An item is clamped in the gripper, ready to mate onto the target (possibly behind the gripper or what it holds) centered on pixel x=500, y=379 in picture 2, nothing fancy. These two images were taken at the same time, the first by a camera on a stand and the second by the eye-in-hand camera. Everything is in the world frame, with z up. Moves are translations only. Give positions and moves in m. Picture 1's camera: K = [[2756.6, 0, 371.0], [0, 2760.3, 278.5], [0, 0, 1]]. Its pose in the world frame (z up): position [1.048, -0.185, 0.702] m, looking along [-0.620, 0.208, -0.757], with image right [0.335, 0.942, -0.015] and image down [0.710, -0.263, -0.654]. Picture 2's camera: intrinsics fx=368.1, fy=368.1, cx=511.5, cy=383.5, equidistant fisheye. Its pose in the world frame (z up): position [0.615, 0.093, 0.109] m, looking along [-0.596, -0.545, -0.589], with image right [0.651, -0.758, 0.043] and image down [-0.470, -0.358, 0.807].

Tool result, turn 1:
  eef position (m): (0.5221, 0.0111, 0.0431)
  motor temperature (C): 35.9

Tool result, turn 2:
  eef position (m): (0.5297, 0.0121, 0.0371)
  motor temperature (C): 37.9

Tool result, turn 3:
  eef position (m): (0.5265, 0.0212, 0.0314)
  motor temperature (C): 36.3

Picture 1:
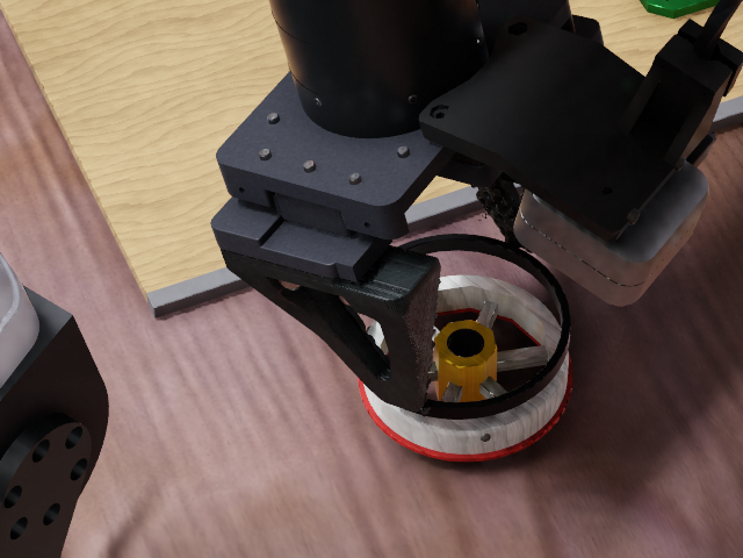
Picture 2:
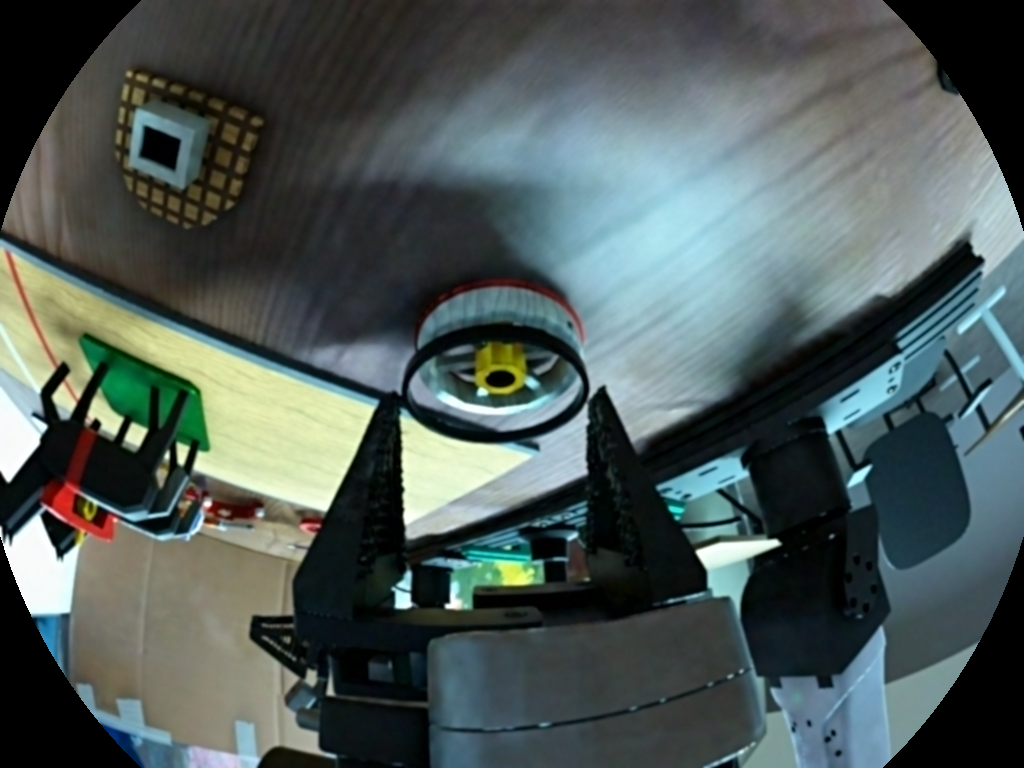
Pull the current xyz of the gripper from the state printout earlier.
(0.5265, 0.0212, 0.0314)
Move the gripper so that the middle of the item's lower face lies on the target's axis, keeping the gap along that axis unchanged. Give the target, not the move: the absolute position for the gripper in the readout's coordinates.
(0.5312, 0.0223, 0.0314)
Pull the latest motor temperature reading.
36.3 C
